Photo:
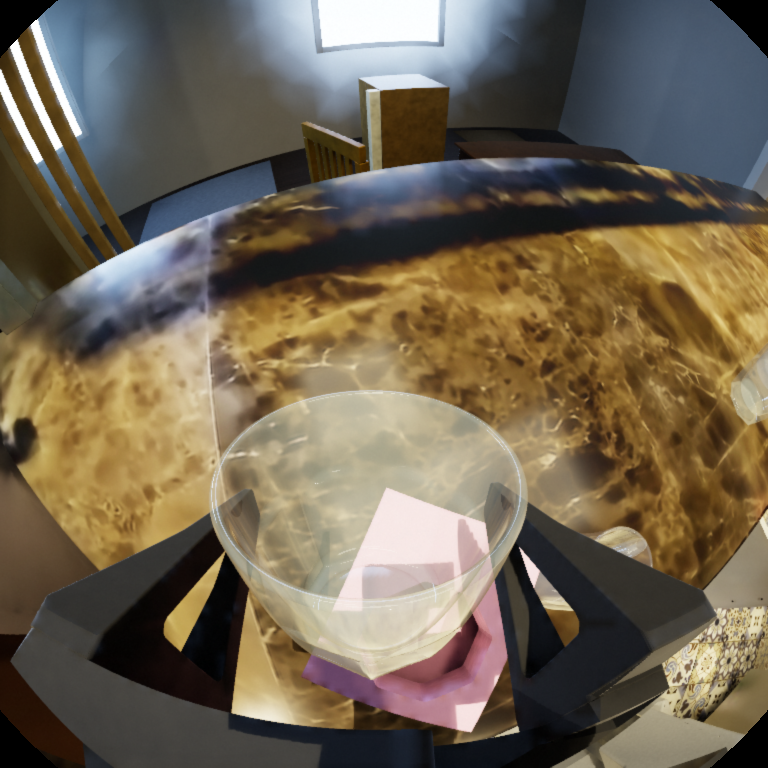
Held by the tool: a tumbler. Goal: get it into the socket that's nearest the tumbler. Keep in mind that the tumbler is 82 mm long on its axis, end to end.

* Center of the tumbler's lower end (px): [372, 610]
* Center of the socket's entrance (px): [425, 644]
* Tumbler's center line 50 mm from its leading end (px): [370, 540]
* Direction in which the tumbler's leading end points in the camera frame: [-0.01, 0.90, 0.44]
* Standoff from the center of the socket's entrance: 50.7 mm
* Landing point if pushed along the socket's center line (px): [377, 597]
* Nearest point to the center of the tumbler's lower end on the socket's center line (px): [436, 671]
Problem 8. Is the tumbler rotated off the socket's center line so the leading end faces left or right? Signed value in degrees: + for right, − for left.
-2
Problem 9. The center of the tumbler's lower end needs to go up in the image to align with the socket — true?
No
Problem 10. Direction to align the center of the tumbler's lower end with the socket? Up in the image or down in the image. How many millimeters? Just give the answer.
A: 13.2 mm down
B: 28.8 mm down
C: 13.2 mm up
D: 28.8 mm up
B
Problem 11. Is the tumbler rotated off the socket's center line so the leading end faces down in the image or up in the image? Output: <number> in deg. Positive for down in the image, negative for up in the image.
35
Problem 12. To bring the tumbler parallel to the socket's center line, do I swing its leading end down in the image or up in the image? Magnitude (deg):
Up, 35°
